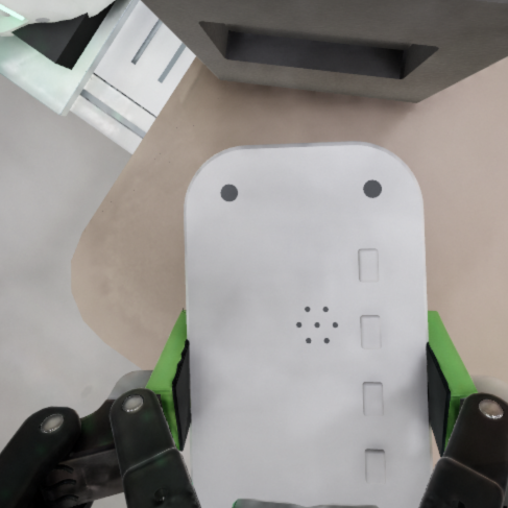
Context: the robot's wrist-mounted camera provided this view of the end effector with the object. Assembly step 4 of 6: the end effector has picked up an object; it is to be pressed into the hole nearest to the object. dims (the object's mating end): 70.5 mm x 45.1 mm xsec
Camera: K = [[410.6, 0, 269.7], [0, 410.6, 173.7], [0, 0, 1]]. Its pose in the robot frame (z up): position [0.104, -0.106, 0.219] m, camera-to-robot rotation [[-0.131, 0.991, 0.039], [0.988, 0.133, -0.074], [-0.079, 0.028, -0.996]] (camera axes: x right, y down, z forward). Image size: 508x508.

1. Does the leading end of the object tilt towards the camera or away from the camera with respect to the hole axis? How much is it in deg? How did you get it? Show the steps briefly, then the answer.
If it were straight, the object would be seen about 88° from end-on
It's seen about 85° from end-on
Its back end leans 88 - 85 = 3° towards the camera, so its leading end points away from the camera
Final answer: 3° away

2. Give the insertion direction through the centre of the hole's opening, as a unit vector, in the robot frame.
[-1.00, 0.00, 0.00]

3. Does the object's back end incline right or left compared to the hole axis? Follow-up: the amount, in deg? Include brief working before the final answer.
Leading end at x=299, y=148
50 mm back along its center line: x=304, y=286
If it were straight, that would be at x=281, y=283
The difference has a component of 22.5 px right
At about 2.75 px/mm, that's 22.5 / 2.75 = 8.2 mm
Its back end leans asin(8.2 / 50) = 9° that way, so its leading end points left
Final answer: 9° right

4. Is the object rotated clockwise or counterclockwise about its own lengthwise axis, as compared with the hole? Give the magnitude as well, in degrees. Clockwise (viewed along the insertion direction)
1° counterclockwise

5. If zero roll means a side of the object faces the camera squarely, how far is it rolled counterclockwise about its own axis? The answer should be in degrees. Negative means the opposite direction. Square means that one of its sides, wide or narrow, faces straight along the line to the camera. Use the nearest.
+1

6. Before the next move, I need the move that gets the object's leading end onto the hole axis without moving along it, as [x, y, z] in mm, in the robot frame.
[0.0, 0.7, 4.1]

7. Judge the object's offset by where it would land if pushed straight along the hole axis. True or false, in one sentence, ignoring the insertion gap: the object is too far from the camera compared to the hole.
True, it is too far from the camera.

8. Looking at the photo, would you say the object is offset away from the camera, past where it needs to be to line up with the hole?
Yes

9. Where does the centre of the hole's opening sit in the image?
x=314, y=54

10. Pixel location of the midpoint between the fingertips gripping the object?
x=305, y=319

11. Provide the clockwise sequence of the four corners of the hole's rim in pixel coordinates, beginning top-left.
x=196, y=20, x=441, y=46, x=402, y=79, x=225, y=59

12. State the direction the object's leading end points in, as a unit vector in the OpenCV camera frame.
[-0.03, -1.00, 0.02]

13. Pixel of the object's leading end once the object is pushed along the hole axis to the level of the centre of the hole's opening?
x=311, y=57
